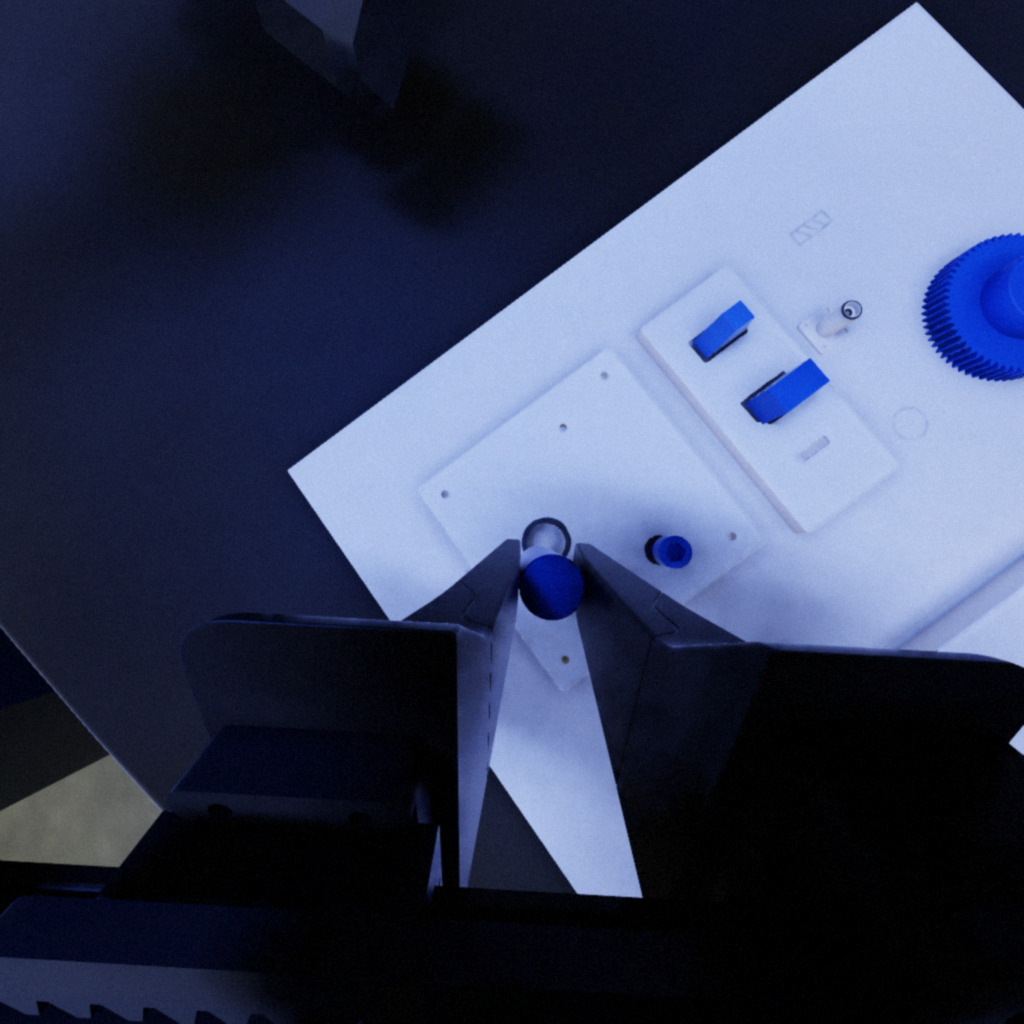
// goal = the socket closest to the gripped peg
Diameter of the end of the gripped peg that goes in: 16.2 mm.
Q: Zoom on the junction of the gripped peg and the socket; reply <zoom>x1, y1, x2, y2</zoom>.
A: <zoom>480, 500, 610, 630</zoom>
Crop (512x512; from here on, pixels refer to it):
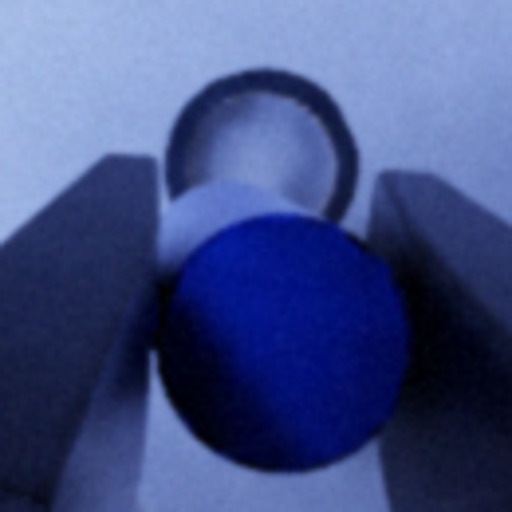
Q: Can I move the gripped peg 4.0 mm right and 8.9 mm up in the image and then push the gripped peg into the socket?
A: No. Tilt the gripped peg's rear end 3° left, pivoting on its leading end. Then make that move, and push it straight in.
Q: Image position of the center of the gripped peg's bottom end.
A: (229, 265)
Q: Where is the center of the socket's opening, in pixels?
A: (260, 167)
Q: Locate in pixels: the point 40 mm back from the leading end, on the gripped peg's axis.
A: (268, 320)
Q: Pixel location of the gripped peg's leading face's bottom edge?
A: (229, 350)
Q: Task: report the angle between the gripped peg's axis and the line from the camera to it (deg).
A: 7°
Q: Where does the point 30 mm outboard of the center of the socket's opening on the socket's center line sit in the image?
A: (272, 172)
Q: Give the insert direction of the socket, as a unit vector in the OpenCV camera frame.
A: [0.05, 0.07, 1.00]
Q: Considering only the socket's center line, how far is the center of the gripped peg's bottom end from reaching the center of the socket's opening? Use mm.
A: Can't tell exactly from nearly end-on: about 17 to 35 mm. A look from the side would help.
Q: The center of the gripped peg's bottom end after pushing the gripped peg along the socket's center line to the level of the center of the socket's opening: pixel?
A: (225, 246)
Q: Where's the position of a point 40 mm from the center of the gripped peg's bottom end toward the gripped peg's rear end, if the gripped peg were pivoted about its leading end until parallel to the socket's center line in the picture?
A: (238, 312)
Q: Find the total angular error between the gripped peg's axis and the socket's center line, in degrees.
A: 3°
